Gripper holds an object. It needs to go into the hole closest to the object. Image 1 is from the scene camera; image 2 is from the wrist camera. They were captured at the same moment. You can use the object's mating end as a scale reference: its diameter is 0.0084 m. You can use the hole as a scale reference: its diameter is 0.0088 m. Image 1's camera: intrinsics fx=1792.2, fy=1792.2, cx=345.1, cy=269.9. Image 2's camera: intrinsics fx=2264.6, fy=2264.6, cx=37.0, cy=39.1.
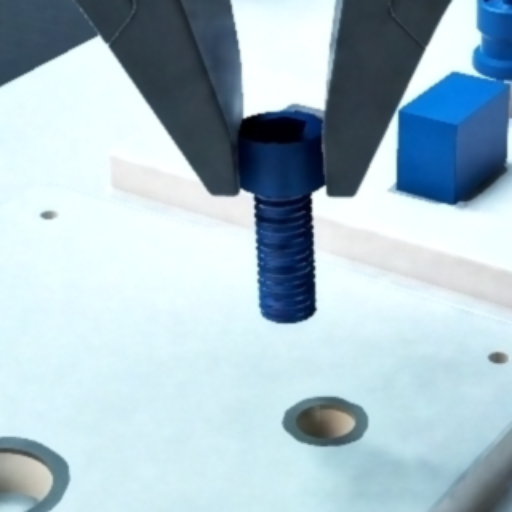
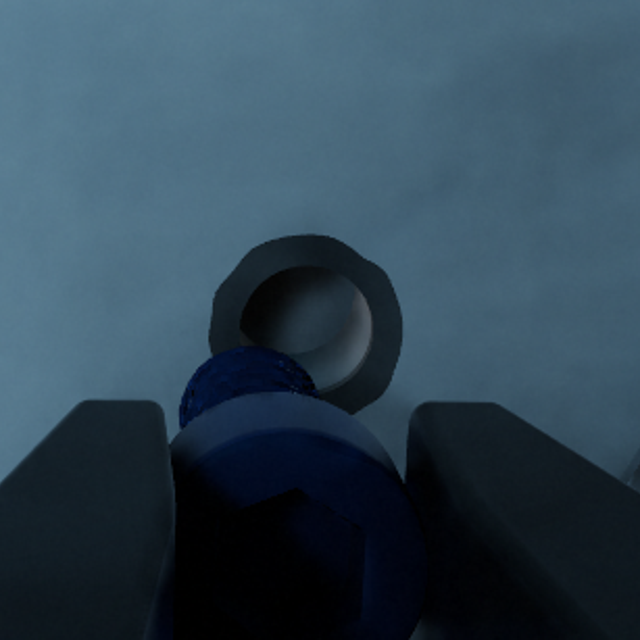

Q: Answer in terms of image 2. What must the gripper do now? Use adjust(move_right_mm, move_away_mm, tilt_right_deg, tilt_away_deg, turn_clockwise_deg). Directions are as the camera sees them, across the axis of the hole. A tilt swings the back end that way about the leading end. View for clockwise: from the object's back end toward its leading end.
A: adjust(4.9, 2.0, 0, 5, 0)
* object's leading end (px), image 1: (287, 310)
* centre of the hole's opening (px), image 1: (325, 421)
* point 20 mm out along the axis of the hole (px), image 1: (324, 305)
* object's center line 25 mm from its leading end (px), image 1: (281, 147)
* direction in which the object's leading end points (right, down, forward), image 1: [0.02, 0.90, 0.43]
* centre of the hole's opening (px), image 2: (306, 330)
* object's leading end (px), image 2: (250, 414)
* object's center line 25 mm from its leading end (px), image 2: (285, 537)
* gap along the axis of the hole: 18.8 mm
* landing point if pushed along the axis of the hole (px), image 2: (226, 326)
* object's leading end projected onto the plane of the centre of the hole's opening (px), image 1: (290, 419)
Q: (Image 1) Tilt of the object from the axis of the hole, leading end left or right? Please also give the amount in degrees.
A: right, 1 deg
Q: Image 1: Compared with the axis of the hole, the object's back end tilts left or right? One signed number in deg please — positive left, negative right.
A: +1
